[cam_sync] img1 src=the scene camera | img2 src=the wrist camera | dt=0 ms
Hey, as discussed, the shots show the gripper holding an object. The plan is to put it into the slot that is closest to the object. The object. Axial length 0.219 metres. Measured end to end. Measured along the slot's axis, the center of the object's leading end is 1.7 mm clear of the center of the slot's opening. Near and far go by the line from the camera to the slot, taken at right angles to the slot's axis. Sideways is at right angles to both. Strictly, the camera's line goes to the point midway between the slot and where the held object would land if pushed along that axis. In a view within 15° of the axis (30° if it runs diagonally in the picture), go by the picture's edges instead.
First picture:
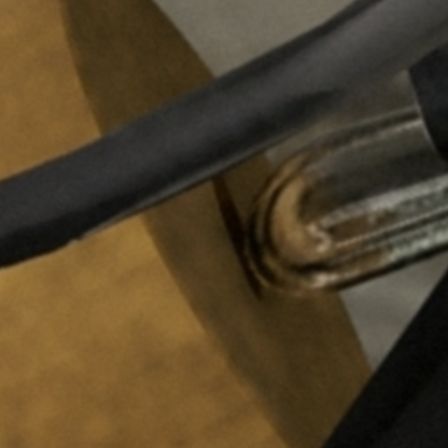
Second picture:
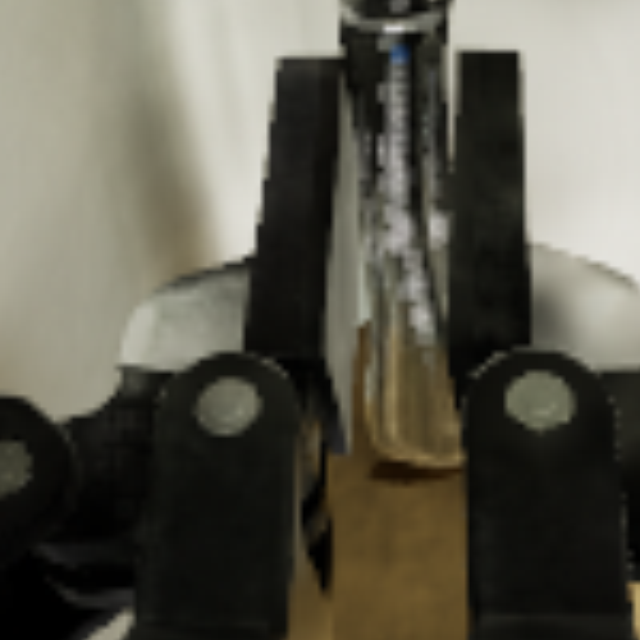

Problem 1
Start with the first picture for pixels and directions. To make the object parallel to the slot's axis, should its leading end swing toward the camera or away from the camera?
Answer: toward

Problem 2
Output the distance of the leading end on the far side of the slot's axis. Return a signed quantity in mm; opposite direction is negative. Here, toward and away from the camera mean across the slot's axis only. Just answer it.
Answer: -3.1

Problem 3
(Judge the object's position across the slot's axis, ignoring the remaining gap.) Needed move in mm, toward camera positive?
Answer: -3.1 mm

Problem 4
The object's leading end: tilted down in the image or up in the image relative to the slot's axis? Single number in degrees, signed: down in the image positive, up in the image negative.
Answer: -11

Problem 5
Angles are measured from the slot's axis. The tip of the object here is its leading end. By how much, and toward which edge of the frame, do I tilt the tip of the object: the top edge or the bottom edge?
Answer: 11° toward the bottom edge
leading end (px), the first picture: [249, 234]
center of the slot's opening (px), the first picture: [234, 227]
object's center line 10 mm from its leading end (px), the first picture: [323, 211]
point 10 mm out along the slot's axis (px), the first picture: [309, 186]
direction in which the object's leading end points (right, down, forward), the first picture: [-0.87, 0.27, 0.42]
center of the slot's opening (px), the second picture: [429, 464]
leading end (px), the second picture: [442, 463]
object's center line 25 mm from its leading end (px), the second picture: [433, 397]
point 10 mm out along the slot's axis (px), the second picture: [405, 437]
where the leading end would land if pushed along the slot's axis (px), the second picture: [445, 467]
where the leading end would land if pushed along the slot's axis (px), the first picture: [236, 241]

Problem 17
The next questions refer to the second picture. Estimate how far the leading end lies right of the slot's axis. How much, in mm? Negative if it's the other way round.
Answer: 1.8

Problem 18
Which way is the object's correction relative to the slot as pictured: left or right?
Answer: Left
